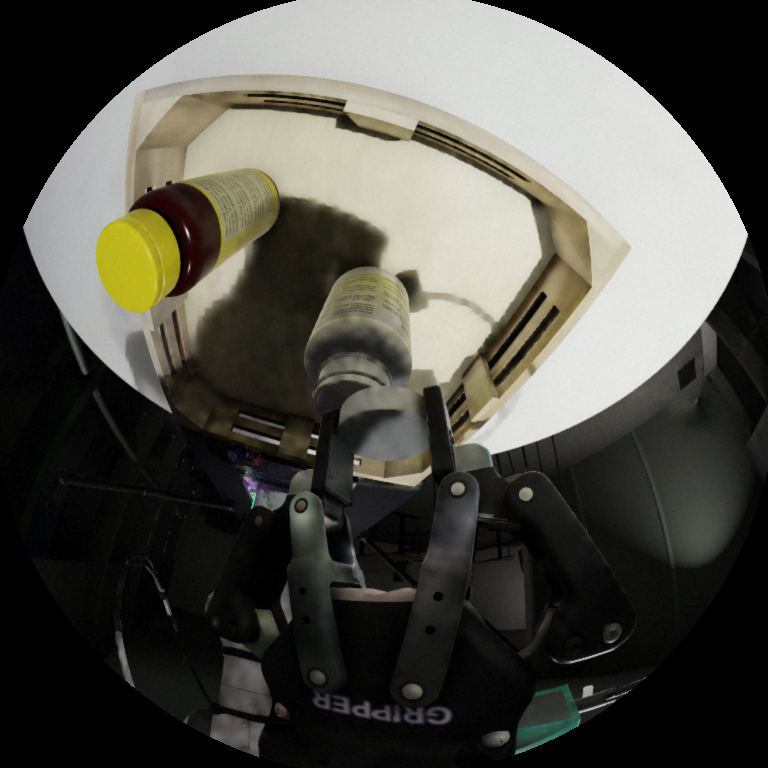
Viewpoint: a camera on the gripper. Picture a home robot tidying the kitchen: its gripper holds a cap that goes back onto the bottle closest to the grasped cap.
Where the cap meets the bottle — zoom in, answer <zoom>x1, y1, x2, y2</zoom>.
<zoom>290, 290, 580, 580</zoom>
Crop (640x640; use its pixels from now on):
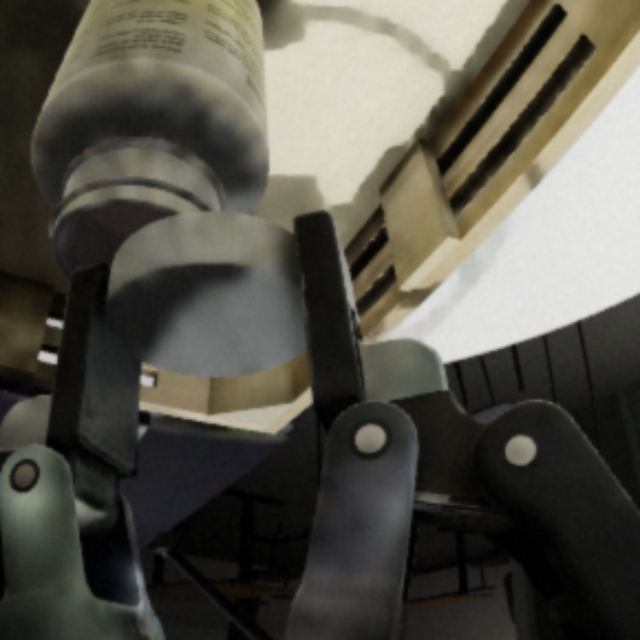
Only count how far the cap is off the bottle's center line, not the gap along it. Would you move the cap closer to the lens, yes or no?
No
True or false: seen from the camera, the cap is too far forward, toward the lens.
True
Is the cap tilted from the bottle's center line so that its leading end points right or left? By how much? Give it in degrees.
left, 1 degree
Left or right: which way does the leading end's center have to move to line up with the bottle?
left
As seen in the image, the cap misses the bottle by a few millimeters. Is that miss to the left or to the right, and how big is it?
To the right, 17 mm
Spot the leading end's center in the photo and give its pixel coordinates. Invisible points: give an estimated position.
(214, 281)
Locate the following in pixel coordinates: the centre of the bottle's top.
(133, 258)
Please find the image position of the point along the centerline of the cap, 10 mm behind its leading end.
(213, 324)
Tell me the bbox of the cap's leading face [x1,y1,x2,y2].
[111, 210, 317, 335]
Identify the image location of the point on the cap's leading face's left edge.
(111, 271)
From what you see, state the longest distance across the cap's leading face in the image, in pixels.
207 px
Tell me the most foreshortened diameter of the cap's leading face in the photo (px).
124 px
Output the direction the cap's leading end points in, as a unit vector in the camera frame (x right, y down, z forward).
[0.03, -0.72, 0.69]
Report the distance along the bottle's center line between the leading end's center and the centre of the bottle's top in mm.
6 mm
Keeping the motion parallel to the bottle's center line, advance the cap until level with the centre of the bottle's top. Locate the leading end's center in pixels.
(215, 257)
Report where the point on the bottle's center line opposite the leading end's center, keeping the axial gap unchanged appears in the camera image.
(129, 282)
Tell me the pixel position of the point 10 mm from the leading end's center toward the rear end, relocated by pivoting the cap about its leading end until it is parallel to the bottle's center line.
(212, 324)
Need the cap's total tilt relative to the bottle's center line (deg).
1 degree
